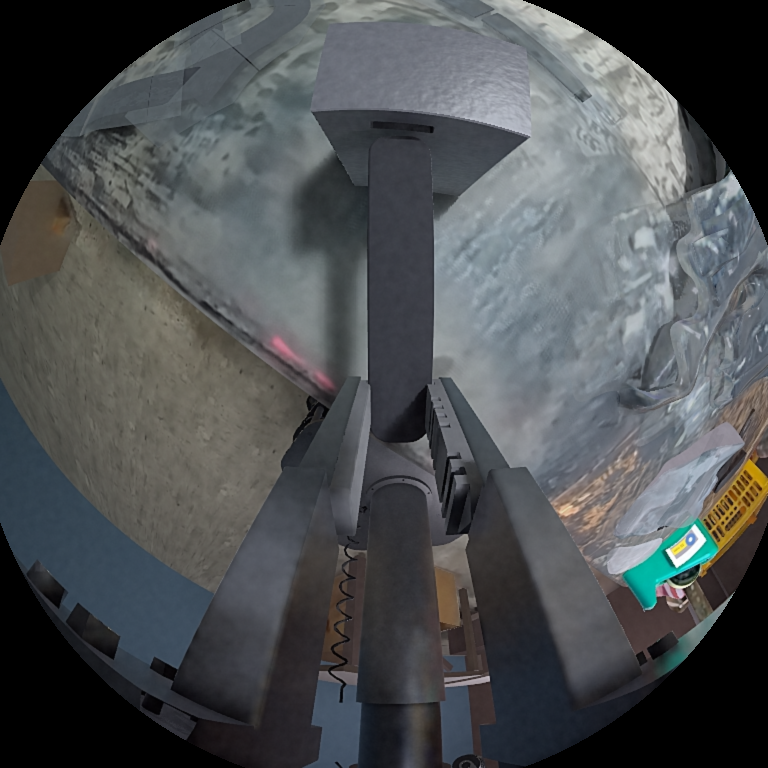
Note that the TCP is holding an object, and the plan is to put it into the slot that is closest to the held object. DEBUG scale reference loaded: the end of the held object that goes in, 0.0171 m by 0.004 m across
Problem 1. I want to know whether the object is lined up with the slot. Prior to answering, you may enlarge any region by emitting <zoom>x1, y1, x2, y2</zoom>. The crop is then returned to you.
<zoom>240, 110, 500, 370</zoom>
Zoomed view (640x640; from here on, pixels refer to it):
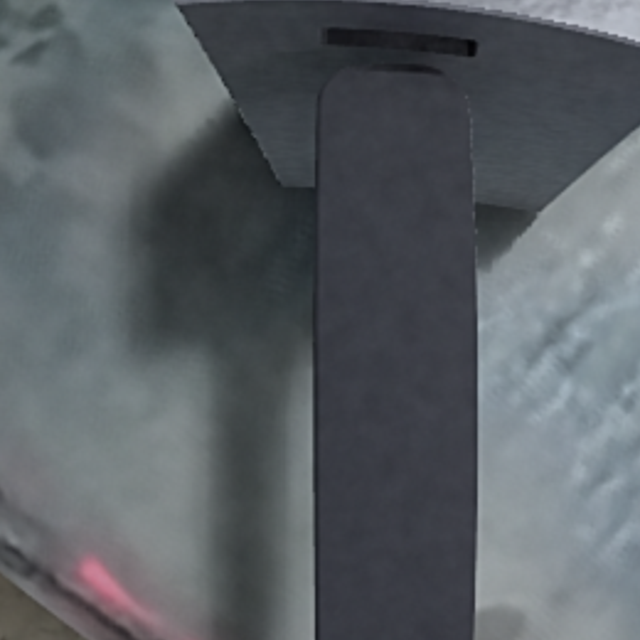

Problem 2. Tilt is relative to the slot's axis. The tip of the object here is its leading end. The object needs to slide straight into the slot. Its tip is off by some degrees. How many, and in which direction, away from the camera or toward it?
11 degrees, away from the camera.

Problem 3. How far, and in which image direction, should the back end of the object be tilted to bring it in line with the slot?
5° to the left

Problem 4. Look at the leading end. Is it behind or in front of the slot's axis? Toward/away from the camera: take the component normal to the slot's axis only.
Behind

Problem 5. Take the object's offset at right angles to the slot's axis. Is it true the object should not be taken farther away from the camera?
Yes

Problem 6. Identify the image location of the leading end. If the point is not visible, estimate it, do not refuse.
(392, 70)

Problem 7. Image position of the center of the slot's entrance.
(397, 40)

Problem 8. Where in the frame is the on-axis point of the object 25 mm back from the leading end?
(394, 252)

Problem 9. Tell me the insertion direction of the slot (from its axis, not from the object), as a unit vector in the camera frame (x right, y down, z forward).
[0.08, -0.90, -0.43]

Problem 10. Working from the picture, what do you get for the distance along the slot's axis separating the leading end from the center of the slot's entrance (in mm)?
3.4

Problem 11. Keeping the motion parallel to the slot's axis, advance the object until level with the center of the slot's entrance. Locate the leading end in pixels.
(394, 47)
